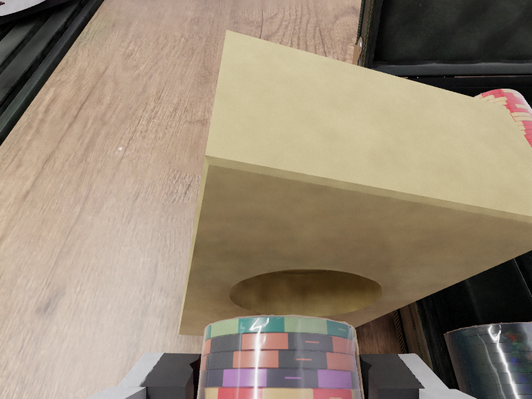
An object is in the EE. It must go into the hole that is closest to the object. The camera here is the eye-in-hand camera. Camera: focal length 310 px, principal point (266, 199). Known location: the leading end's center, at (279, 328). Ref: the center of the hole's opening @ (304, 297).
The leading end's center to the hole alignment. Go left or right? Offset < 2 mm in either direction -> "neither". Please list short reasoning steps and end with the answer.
Leading end at (279, 328), hole at (304, 297)
Gap along the axis ≈ 7.6 mm
Pushed straight in, it lands at (279, 301)
Its miss has a component of 25.2 px left
Scale that way ≈ 3.49 px/mm
Offset = 25.2 / 3.49 = 7.2 mm
Answer: Right

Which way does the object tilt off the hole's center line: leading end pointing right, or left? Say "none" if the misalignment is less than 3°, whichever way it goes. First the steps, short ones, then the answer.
Leading end at (279, 328)
10 mm back along its center line: (279, 369)
If it were straight, that would be at (279, 369)
The difference has a component of 0.0 px right
At about 3.84 px/mm, that's 0.0 / 3.84 = 0.0 mm
Its back end leans asin(0.0 / 10) = 0° that way
Answer: none

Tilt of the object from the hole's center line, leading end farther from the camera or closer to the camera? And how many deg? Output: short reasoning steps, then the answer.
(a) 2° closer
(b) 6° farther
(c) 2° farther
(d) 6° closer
Leading end at (279, 328)
10 mm back along its center line: (279, 369)
If it were straight, that would be at (279, 369)
The difference has a component of 0.2 px farther from the camera
At about 0.47 px/mm, that's 0.2 / 0.47 = 0.4 mm
Its back end leans asin(0.4 / 10) = 2° that way, so its leading end points closer to the camera
Answer: a
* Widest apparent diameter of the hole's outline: 153 px
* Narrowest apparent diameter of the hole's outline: 48 px
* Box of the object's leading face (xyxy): [204, 312, 355, 340]
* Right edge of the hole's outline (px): (381, 297)
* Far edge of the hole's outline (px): (302, 317)
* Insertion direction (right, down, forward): [0.02, -0.82, 0.57]
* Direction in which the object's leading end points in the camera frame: [0.01, -0.85, 0.53]
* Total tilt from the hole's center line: 2°
